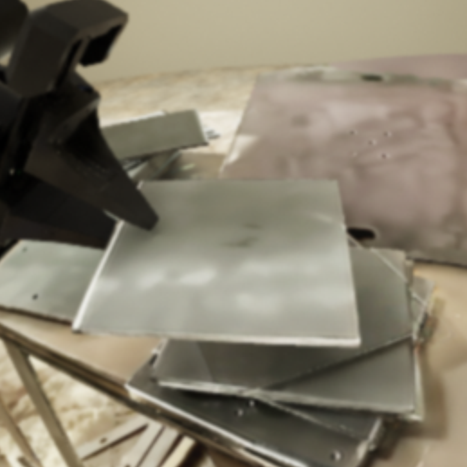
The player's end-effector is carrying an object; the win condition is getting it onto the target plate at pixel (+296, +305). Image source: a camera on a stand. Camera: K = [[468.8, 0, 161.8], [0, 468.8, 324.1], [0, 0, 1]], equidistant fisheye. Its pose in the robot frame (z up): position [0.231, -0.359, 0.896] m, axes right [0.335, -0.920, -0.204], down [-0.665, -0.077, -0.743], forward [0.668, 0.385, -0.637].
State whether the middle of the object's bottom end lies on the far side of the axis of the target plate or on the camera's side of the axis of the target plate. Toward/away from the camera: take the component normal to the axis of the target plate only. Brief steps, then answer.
Bottom at [225, 247], target plate at [296, 305]
Gap along the axis ≈ 36.5 mm
Pushed straight on, it lands at [233, 302]
Its miss has a component of 8.4 px away from the camera
Scale that way ≈ 1.17 px/mm
Offset = 8.4 / 1.17 = 7.2 mm
Final answer: far side
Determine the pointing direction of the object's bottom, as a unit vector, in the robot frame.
[0.09, 0.08, -0.99]
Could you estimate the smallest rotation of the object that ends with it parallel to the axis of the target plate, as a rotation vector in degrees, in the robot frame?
[-5, 5, 0]
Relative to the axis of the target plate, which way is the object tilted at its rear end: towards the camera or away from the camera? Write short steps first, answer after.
Bottom at [225, 247]
10 mm back along its center line: [223, 231]
If it were straight, that would be at [222, 230]
The difference has a component of 1.1 px towards the camera
At about 1.01 px/mm, that's 1.1 / 1.01 = 1.1 mm
Its rear end leans asin(1.1 / 10) = 6° that way, so its bottom points away from the camera
Final answer: towards
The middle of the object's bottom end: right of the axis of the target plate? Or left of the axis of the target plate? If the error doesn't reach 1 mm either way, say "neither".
left
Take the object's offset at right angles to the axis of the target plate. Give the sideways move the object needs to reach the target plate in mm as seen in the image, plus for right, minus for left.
+34.6 mm
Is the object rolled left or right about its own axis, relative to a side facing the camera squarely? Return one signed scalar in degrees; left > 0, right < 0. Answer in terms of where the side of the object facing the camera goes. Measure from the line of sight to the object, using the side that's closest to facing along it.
9
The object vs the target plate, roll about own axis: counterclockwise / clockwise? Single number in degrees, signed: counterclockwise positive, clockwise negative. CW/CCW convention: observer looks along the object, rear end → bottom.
7
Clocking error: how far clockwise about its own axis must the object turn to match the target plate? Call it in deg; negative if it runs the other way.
7
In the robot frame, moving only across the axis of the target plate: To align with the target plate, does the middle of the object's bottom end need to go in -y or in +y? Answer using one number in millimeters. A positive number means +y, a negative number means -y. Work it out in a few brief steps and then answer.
Move right ≈ 34.6 mm, along [0.23, -0.97, 0.00]
Move away from the camera ≈ -7.2 mm, along [0.97, 0.23, 0.00]
y: 34.6 × -0.97 + -7.2 × 0.23 = -35.2 mm
Final answer: -35.2
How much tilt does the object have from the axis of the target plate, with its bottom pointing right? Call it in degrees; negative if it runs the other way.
-3
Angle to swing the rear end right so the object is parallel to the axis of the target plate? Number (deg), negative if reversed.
-3
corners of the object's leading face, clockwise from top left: [136, 186], [336, 185], [359, 347], [72, 334]
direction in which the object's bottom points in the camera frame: [0.16, 0.67, 0.73]
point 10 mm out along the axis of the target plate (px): [296, 291]
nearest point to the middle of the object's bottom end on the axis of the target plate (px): [294, 248]
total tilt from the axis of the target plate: 7°
